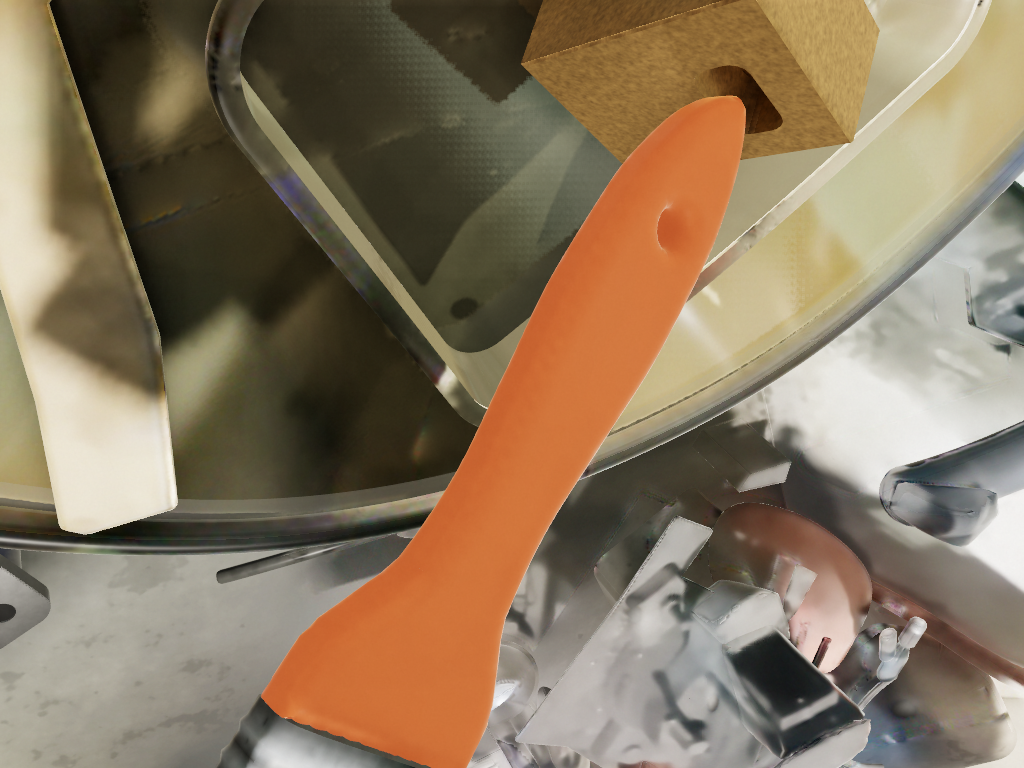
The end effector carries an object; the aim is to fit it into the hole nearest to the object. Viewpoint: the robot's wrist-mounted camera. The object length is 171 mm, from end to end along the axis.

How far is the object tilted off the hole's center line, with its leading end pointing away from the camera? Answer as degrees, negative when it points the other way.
+2
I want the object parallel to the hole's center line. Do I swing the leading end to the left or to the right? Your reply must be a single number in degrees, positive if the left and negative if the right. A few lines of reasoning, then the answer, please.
Leading end at [728, 101]
50 mm back along its center line: [584, 355]
If it were straight, that would be at [648, 384]
The difference has a component of 68.5 px to the left
At about 6.68 px/mm, that's 68.5 / 6.68 = 10.3 mm
Its back end leans asin(10.3 / 50) = 12° that way, so its leading end points to the right
Answer: +12
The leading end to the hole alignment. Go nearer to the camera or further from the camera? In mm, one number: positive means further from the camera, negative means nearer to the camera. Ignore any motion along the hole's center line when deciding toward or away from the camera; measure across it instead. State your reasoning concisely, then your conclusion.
Leading end at [728, 101], hole at [738, 101]
Gap along the axis ≈ 2.6 mm
Pushed straight in, it lands at [731, 88]
Its miss has a component of 11.6 px nearer to the camera
Scale that way ≈ 3.73 px/mm
Offset = 11.6 / 3.73 = 3.1 mm
Answer: +3.1
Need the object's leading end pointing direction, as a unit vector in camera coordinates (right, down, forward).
[0.49, -0.84, 0.23]
